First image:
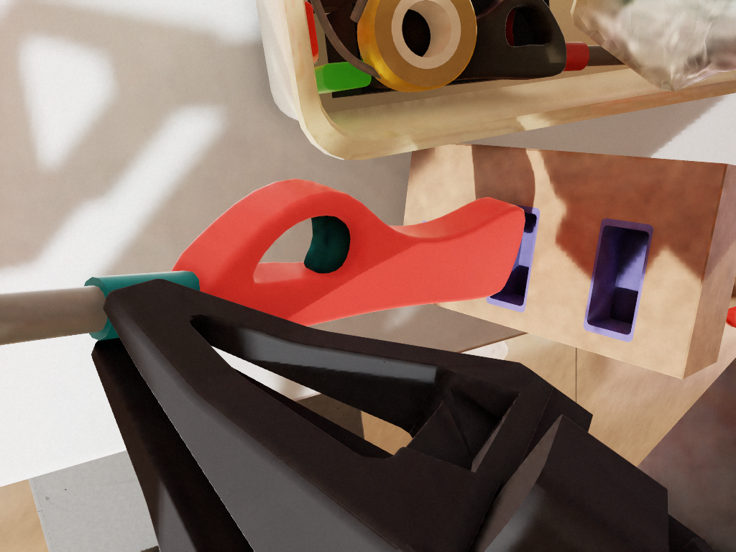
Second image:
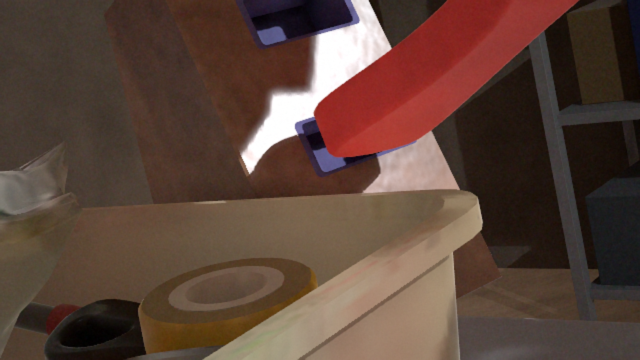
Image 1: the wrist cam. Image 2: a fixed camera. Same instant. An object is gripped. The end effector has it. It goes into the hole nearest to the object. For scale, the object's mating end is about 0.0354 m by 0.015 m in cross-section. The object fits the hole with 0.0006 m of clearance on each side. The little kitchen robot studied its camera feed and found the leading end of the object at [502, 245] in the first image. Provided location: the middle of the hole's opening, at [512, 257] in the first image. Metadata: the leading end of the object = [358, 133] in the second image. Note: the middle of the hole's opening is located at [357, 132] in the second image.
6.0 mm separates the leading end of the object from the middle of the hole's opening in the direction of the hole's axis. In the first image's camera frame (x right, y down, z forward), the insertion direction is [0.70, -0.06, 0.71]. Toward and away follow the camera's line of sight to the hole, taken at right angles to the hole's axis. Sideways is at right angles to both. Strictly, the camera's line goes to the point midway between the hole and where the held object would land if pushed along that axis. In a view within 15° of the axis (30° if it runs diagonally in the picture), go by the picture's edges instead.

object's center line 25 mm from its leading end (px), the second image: [399, 94]

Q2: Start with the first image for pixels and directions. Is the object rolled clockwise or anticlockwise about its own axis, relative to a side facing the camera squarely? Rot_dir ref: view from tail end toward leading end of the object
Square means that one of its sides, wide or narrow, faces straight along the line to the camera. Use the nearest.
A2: clockwise

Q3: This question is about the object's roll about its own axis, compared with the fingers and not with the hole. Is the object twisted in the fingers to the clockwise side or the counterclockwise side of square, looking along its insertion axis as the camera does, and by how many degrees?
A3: the counterclockwise side, 16 degrees
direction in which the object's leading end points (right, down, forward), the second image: [-0.44, 0.40, 0.80]
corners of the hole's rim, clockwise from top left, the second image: [300, 124], [389, 94], [411, 140], [323, 173]
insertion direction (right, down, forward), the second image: [-0.49, 0.33, 0.81]
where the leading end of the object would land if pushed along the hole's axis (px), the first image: [510, 245]

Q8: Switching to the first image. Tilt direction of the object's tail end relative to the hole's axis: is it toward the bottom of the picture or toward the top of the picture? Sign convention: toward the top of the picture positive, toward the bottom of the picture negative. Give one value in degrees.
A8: -1

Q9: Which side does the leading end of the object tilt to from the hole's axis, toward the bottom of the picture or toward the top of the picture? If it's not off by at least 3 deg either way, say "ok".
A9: ok

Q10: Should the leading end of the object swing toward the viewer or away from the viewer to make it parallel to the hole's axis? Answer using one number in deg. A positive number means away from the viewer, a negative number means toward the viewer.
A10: -5
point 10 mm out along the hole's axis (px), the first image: [498, 258]
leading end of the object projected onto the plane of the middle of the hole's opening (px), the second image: [348, 140]

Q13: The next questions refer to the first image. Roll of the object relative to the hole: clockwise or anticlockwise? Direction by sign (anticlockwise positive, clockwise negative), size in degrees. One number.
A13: -8
